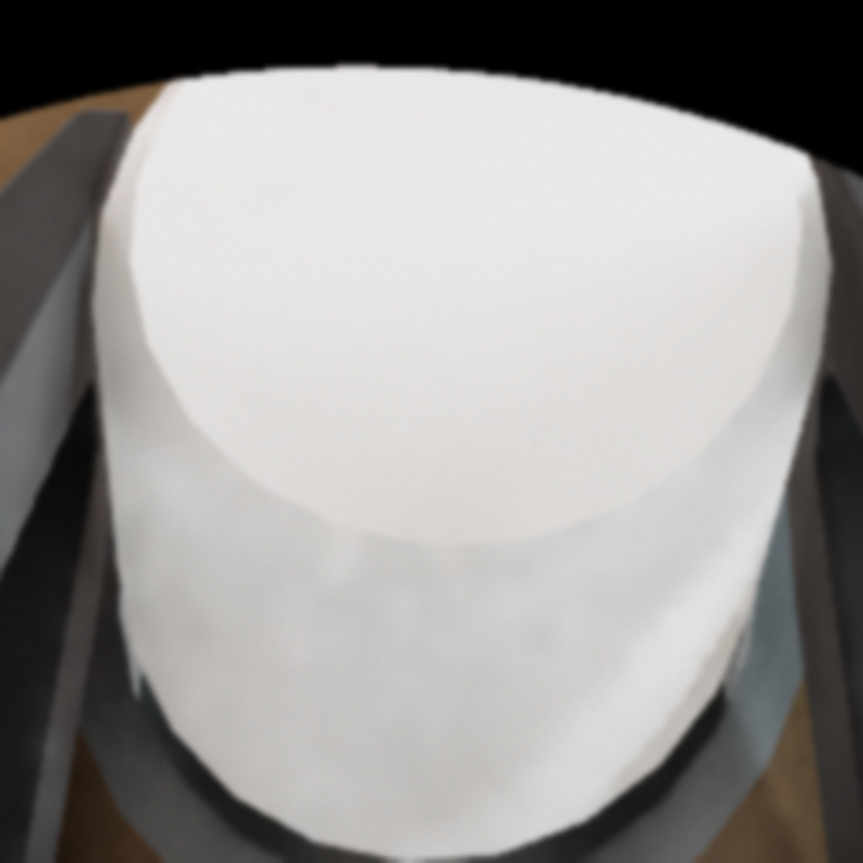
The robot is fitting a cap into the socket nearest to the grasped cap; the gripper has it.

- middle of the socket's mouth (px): [443, 544]
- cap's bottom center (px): [443, 501]
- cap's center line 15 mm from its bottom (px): [454, 363]
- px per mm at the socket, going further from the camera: 16.3
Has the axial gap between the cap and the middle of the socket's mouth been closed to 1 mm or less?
no
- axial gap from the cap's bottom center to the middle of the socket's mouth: 5.0 mm
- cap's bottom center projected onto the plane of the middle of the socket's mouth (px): [440, 548]
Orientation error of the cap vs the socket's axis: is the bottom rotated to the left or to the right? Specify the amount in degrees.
1° left
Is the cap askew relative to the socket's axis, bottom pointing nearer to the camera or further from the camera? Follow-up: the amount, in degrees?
4° further
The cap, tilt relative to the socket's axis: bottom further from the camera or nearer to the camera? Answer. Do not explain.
further
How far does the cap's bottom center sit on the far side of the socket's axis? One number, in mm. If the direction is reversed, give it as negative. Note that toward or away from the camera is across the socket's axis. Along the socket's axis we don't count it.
-0.3
